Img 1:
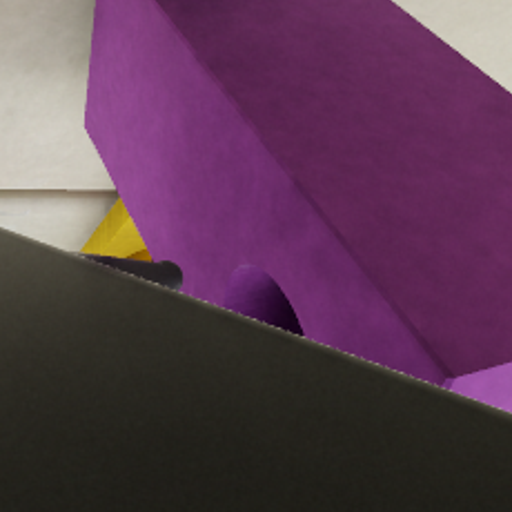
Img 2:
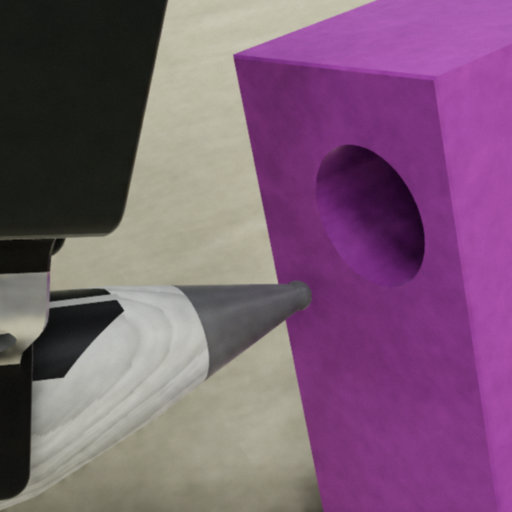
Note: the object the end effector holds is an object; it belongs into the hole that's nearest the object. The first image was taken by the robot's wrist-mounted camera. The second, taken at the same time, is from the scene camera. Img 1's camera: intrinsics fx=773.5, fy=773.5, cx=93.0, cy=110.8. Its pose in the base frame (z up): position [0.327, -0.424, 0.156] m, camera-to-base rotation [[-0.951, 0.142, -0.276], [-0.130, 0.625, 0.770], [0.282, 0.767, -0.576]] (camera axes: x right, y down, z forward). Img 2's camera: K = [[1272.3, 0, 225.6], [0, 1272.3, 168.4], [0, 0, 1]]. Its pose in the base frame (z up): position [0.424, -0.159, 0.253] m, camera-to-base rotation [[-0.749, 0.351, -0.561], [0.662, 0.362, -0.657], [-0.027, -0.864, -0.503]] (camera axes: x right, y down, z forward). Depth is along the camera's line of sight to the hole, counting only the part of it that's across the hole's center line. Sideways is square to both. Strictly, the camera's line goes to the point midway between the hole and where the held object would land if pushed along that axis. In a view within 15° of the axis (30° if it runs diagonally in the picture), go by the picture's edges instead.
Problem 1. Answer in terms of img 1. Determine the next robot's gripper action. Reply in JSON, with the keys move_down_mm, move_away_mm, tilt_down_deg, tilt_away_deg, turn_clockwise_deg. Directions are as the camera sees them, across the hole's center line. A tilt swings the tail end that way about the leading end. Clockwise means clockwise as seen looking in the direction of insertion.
{"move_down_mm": 15.4, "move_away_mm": -1.0, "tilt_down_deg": 0, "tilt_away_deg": 9, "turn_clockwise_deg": 0}
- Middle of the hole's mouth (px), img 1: (264,350)
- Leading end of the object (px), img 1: (180,274)
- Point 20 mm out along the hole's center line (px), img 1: (157,376)
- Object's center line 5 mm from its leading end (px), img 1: (156,279)
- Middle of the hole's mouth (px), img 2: (368,216)
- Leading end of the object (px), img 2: (309,291)
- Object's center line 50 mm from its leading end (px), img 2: (81,369)
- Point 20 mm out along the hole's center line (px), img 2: (291,255)
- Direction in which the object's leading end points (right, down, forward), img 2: [0.85, -0.24, 0.47]
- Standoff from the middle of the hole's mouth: 11.4 mm
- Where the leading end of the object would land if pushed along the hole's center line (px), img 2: (350,269)
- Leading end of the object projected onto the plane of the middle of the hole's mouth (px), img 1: (238,263)
